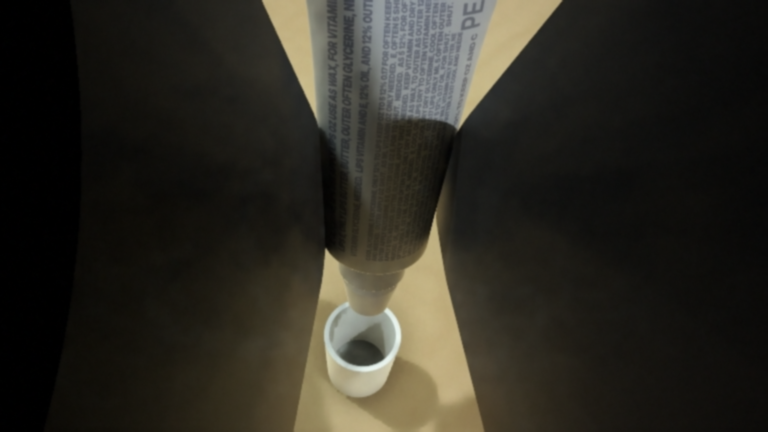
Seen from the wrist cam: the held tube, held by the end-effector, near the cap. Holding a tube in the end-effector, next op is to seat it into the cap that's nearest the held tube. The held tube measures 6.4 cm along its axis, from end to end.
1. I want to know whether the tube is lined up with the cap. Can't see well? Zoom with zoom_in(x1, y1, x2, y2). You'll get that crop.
zoom_in(180, 102, 510, 432)
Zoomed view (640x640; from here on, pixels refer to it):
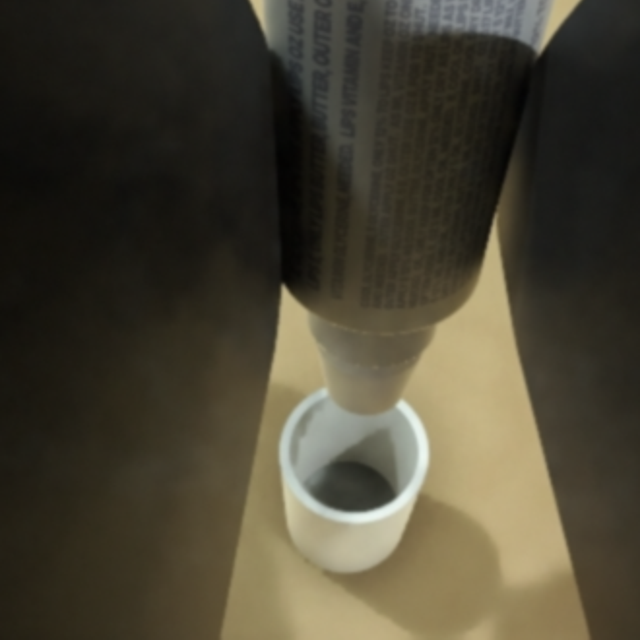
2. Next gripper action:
Swing the tube's tail end 12° toward the viewer, pivoting on its bottom. Shift the tube 1.6 mm away from the viewer. Then guide it straight in.
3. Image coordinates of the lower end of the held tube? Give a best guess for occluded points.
(364, 387)
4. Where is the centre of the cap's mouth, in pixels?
(354, 449)
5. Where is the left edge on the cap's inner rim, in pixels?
(291, 439)
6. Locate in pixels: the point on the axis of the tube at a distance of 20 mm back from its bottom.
(384, 217)
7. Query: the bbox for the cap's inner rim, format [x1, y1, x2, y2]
[290, 391, 417, 511]
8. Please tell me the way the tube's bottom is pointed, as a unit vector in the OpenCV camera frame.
[-0.09, 0.73, 0.67]
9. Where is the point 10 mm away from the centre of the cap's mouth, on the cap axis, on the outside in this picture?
(361, 407)
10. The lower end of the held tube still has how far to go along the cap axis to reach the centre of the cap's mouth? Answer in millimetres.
17.2 mm
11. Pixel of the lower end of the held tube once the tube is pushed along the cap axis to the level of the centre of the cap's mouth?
(352, 464)
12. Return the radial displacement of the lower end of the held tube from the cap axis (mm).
1.6 mm
